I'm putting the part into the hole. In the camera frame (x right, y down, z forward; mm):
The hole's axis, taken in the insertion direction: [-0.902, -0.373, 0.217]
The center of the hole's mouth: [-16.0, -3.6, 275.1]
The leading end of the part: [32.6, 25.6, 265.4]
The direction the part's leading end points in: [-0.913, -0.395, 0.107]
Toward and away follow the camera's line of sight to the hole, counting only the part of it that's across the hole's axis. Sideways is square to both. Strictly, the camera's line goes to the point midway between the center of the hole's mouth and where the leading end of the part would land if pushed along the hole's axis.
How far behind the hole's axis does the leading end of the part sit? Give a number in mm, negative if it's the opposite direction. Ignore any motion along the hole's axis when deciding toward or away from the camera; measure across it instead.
2.8
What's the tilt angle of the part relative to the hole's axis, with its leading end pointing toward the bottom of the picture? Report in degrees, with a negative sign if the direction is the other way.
-1
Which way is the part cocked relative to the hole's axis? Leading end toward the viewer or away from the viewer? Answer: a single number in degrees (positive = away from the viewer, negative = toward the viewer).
-6
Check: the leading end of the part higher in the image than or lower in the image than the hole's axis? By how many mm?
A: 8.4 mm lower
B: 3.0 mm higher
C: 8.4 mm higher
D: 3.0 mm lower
A
